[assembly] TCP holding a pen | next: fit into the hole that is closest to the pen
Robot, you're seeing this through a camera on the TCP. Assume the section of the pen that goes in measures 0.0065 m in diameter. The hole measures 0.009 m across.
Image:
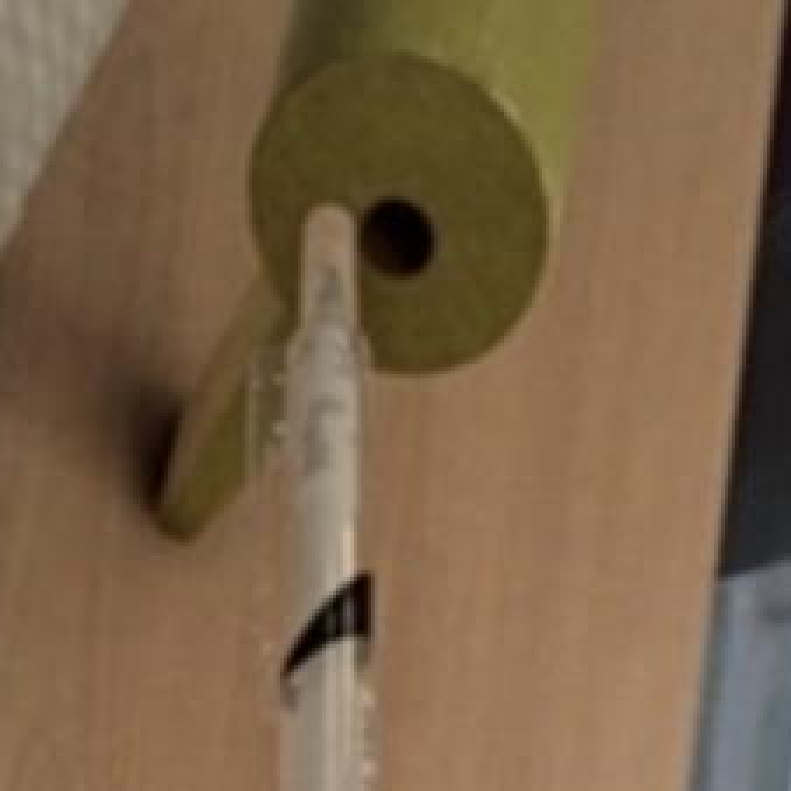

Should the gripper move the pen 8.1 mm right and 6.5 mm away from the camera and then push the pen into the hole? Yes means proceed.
No. Swing the pen's back end 12.0° left and 2.8° away from the camera, pivoting on its leading end. Then make that move, and push it straight in.
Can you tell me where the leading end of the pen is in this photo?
(328, 228)
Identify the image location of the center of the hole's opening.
(396, 240)
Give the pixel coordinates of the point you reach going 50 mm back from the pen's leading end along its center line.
(327, 643)
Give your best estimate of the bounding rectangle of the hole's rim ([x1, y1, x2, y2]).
[361, 200, 432, 276]
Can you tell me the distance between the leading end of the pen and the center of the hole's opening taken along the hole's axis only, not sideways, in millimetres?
9.0 mm
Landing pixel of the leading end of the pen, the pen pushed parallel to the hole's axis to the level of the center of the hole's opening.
(345, 158)
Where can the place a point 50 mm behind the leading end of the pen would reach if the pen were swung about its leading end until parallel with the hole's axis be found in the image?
(231, 636)
